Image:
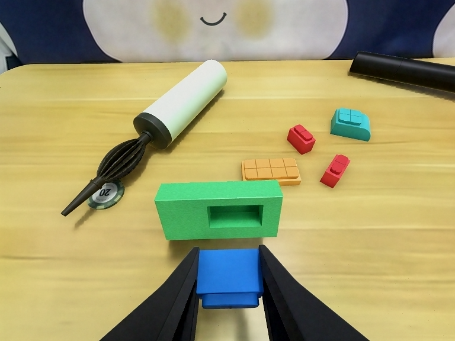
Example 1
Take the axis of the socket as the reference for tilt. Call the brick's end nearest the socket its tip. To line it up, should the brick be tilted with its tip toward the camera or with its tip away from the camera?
Tilt it 16° with its tip away from the camera.
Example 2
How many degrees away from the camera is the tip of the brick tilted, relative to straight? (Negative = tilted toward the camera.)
-16°
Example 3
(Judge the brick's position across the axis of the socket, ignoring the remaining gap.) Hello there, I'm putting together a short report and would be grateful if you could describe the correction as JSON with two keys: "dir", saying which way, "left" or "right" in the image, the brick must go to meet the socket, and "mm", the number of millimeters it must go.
{"dir": "right", "mm": 4}
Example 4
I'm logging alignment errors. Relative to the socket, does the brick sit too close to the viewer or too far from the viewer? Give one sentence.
It sits too close to the viewer.
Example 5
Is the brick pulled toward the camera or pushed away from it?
pulled
